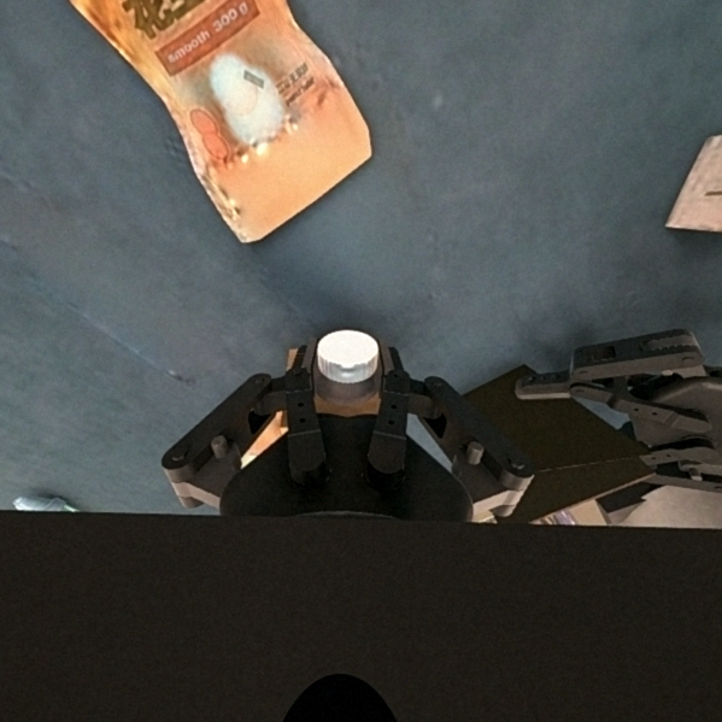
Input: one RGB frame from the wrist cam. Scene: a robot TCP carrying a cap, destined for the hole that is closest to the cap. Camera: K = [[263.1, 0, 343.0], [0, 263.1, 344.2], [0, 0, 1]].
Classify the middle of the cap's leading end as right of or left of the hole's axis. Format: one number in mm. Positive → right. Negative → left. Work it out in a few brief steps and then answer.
Leading end at [347, 363], hole at [346, 376]
Gap along the axis ≈ 17.0 mm
Pushed straight in, it lands at [347, 379]
Its miss has a component of 1.5 px right
Scale that way ≈ 1.39 px/mm
Offset = 1.5 / 1.39 = 1.1 mm
So: 1.1
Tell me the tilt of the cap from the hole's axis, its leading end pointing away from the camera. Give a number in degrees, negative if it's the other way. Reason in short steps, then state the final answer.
If it were straight, the cap would be seen about 43° from end-on
It's seen about 51° from end-on
Its back end leans 51 - 43 = 8° farther from the camera, so its leading end points closer to the camera
So: -8
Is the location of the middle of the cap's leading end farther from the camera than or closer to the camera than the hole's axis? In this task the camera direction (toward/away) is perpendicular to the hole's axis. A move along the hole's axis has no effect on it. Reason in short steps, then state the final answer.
Leading end at [347, 363], hole at [346, 376]
Gap along the axis ≈ 17.0 mm
Pushed straight in, it lands at [347, 379]
Its miss has a component of 3.2 px closer to the camera
Scale that way ≈ 1.08 px/mm
Offset = 3.2 / 1.08 = 3.0 mm
So: closer
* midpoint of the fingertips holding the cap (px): [347, 354]
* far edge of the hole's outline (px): [346, 355]
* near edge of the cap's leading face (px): [348, 383]
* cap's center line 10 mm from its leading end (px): [347, 350]
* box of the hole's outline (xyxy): [316, 355, 375, 401]
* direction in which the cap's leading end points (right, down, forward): [0.00, 0.82, 0.57]
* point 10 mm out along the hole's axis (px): [346, 366]
